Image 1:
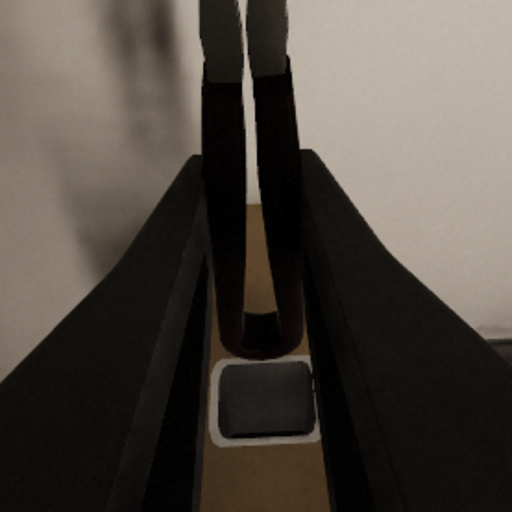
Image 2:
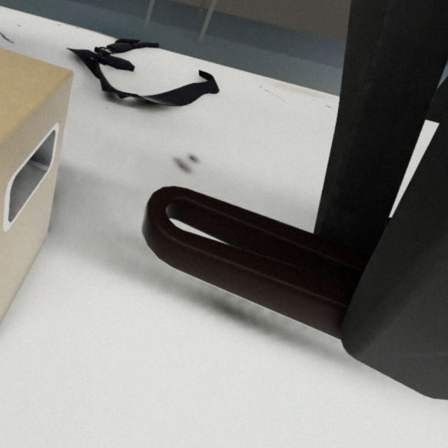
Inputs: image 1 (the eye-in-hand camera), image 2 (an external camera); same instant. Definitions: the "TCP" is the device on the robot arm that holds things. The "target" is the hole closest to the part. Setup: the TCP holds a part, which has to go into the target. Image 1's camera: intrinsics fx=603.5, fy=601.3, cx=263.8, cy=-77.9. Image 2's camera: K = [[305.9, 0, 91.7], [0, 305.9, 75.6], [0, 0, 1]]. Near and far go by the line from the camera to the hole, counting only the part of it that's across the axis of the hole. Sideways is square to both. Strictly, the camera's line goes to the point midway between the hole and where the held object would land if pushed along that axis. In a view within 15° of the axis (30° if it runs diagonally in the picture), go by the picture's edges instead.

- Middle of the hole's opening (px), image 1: [266, 398]
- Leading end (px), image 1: [262, 342]
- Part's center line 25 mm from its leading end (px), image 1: [258, 270]
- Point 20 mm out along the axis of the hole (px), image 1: [264, 351]
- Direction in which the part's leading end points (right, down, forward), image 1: [0.03, 0.87, 0.49]
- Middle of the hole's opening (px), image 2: [34, 172]
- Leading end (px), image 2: [144, 210]
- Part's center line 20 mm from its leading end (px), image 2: [236, 247]
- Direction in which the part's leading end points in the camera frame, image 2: [-0.93, -0.28, 0.22]
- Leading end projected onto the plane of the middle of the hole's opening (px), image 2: [35, 166]
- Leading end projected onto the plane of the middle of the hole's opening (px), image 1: [265, 408]
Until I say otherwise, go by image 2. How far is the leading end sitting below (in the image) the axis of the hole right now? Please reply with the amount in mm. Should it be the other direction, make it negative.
-1
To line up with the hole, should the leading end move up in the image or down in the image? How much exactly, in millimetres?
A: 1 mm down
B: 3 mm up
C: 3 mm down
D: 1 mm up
A
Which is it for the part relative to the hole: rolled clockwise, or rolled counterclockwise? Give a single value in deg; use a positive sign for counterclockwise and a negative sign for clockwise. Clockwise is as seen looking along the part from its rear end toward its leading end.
0
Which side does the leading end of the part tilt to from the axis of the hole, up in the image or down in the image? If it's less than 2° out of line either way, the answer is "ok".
ok
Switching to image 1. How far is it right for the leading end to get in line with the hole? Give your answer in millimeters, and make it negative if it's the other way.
0
